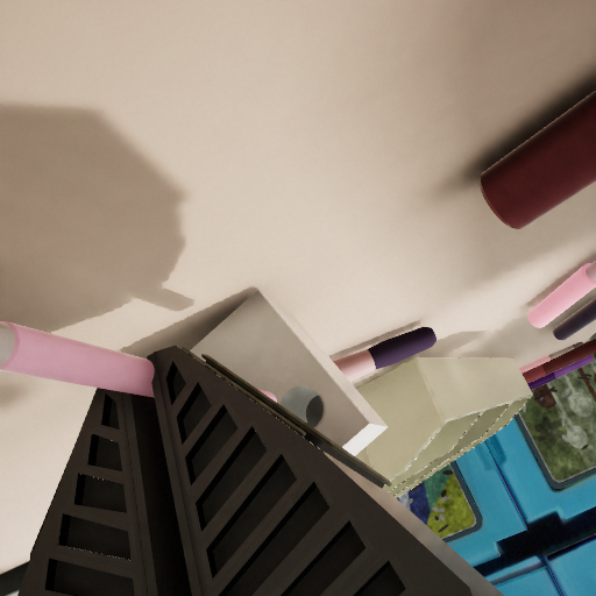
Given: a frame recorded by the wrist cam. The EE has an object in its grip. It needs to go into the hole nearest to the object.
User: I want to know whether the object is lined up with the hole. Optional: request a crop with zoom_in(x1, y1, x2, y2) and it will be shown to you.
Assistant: zoom_in(210, 310, 380, 480)
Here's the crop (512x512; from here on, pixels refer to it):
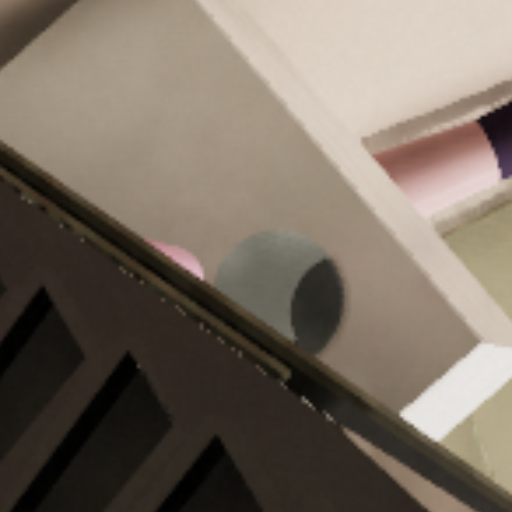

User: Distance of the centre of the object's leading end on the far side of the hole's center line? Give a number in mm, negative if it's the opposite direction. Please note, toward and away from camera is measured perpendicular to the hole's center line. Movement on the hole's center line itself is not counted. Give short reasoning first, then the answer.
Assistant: Leading end at [174, 285], hole at [277, 298]
Gap along the axis ≈ 5.9 mm
Pushed straight in, it lands at [202, 290]
Its miss has a component of 75.2 px away from the camera
Scale that way ≈ 15.67 px/mm
Offset = 75.2 / 15.67 = 4.8 mm
So: +4.8
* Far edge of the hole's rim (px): [212, 285]
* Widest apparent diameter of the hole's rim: 139 px
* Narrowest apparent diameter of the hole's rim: 132 px
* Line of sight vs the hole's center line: 14°
